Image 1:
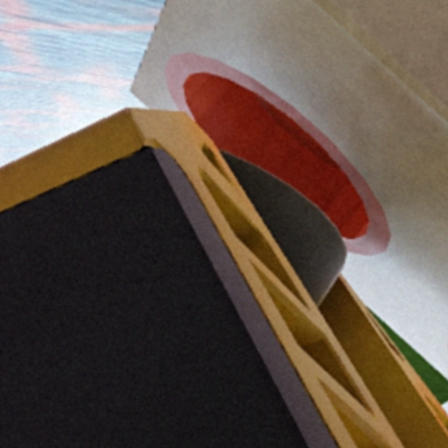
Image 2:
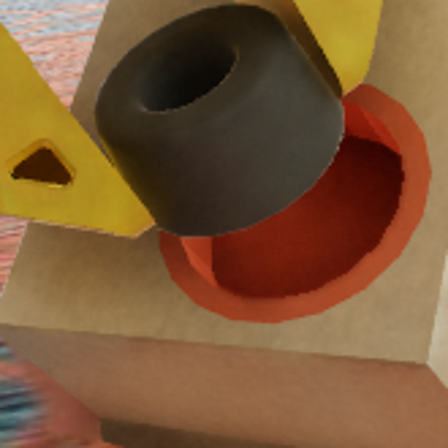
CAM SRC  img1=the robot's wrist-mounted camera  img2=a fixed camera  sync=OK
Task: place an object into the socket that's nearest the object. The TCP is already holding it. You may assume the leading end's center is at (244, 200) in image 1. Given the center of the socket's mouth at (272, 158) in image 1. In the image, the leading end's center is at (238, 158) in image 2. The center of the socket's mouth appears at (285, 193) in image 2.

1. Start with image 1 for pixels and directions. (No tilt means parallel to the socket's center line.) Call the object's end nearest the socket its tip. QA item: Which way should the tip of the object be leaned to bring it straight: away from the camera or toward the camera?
The tip should be leaned 3° toward the camera.
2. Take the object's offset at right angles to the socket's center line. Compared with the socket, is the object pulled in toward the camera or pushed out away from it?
Pulled in
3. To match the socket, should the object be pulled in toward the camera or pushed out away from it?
Pushed out
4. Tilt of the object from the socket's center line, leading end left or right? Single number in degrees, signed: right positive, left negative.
-12
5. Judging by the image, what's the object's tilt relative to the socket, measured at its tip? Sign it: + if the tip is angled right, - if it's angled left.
-12°
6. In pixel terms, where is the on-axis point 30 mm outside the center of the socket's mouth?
(95, 359)
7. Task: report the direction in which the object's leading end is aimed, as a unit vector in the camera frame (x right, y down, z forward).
[0.47, -0.83, 0.31]
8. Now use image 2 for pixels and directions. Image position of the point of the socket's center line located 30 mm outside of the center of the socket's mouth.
(161, 38)
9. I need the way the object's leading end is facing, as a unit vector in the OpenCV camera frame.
[0.54, 0.72, 0.43]
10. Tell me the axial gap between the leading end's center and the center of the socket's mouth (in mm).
6.7 mm
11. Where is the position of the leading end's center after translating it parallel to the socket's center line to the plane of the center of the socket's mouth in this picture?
(264, 189)
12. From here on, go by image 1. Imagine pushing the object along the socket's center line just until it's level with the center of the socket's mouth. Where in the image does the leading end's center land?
(283, 157)
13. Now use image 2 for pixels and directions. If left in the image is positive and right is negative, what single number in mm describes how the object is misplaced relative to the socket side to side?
+1.6 mm
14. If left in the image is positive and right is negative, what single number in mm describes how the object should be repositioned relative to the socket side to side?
-1.6 mm
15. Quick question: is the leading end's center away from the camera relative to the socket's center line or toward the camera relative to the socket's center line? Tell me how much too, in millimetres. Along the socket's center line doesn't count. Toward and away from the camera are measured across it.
Away, 2.4 mm
